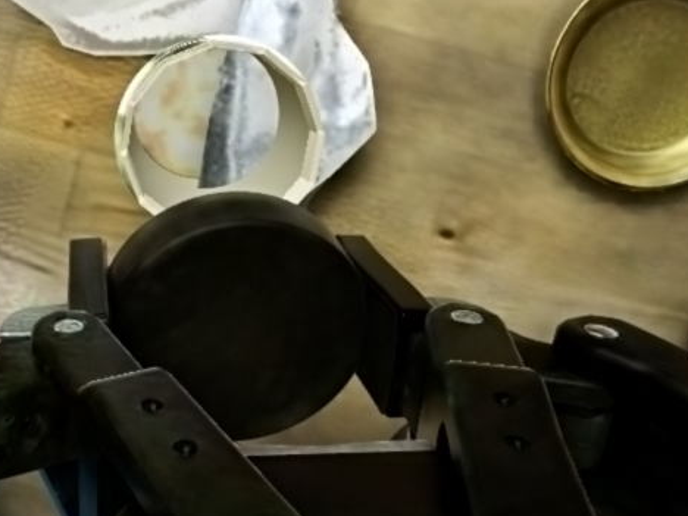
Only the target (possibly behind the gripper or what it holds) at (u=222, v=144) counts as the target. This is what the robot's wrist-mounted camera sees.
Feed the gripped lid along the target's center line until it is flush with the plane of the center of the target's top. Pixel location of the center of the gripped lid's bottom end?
[216, 274]
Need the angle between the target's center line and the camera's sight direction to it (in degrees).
9
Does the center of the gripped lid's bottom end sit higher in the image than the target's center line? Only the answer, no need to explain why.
no
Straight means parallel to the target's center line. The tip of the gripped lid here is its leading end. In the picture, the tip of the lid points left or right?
left
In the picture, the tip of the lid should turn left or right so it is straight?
right
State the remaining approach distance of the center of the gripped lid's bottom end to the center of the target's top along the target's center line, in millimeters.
Unclear when looking along the axis: roughly 9 to 27 mm. A look from the side would help.
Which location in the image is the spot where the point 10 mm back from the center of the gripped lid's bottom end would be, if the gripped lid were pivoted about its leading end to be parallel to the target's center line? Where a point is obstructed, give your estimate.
[231, 319]
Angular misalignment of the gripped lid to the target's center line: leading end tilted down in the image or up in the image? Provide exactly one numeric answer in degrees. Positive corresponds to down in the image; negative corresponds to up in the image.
-14
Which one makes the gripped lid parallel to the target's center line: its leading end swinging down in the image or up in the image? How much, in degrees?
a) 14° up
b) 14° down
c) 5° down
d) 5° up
b
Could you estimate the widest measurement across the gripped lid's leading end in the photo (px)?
252
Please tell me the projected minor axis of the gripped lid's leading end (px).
207
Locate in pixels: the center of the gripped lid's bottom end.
[225, 303]
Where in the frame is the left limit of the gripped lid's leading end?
[100, 308]
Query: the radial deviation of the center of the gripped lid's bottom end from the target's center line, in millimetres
29.8
